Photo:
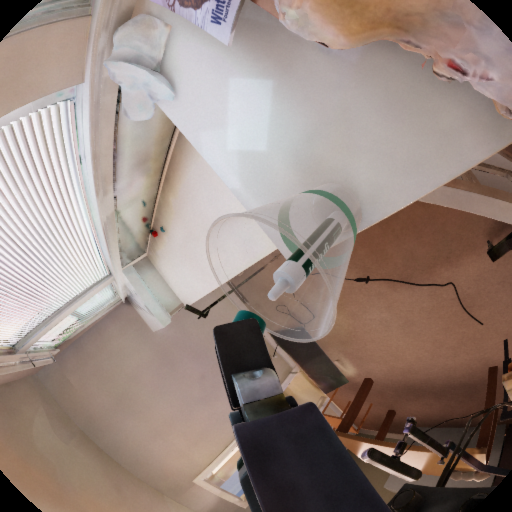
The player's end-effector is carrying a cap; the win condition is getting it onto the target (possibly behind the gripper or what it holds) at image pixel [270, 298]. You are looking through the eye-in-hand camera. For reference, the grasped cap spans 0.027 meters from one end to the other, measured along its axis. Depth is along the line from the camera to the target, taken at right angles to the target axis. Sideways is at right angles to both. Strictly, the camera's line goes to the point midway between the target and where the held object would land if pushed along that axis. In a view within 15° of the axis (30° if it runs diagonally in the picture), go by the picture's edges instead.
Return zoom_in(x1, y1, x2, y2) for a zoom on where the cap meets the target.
zoom_in(200, 260, 300, 360)
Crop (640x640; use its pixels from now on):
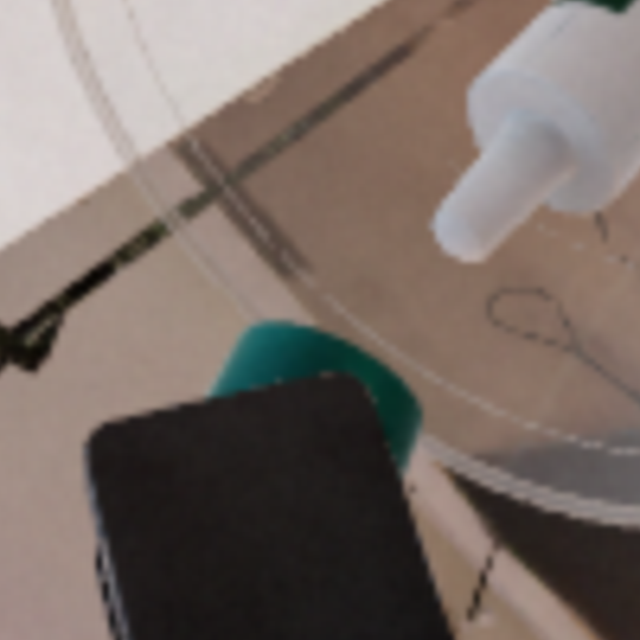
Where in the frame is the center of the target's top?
(448, 247)
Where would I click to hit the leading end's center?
(332, 378)
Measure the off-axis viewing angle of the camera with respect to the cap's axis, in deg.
65.4
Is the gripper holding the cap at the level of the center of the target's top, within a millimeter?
No
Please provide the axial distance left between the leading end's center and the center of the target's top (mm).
19
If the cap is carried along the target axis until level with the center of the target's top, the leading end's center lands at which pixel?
(462, 238)
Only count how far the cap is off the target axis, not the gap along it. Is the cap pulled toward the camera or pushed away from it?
pulled
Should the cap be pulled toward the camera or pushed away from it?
pushed
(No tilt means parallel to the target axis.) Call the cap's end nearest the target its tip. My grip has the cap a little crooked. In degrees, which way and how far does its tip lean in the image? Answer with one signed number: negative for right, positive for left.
17.7°
